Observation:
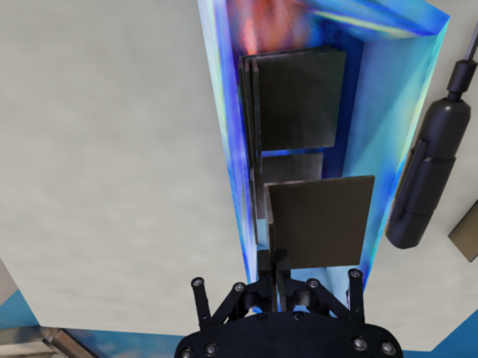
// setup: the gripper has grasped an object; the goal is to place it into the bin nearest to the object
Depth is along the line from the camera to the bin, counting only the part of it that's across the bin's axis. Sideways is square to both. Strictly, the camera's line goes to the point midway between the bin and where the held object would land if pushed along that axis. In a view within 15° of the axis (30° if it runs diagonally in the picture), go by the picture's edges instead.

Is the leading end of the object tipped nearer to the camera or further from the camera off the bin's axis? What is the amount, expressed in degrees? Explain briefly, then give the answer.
Leading end at (315, 226)
30 mm back along its center line: (326, 258)
If it were straight, that would be at (325, 260)
The difference has a component of 1.9 px nearer to the camera
At about 1.04 px/mm, that's 1.9 / 1.04 = 1.8 mm
Its tail end leans asin(1.8 / 30) = 3° that way, so its leading end points further from the camera
Answer: Further, 3°
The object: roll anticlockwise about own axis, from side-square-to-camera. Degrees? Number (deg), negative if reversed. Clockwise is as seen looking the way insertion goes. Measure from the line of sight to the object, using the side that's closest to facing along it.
-17
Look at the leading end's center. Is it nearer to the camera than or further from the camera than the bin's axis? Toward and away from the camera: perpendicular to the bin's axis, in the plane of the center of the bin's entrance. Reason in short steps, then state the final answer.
Leading end at (315, 226), bin at (315, 220)
Gap along the axis ≈ 12.2 mm
Pushed straight in, it lands at (311, 215)
Its miss has a component of 6.2 px nearer to the camera
Scale that way ≈ 0.96 px/mm
Offset = 6.2 / 0.96 = 6.5 mm
Answer: Nearer
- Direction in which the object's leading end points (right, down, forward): [0.01, -0.51, 0.86]
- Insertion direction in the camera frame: [0.01, -0.57, 0.82]
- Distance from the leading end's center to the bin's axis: 6.5 mm
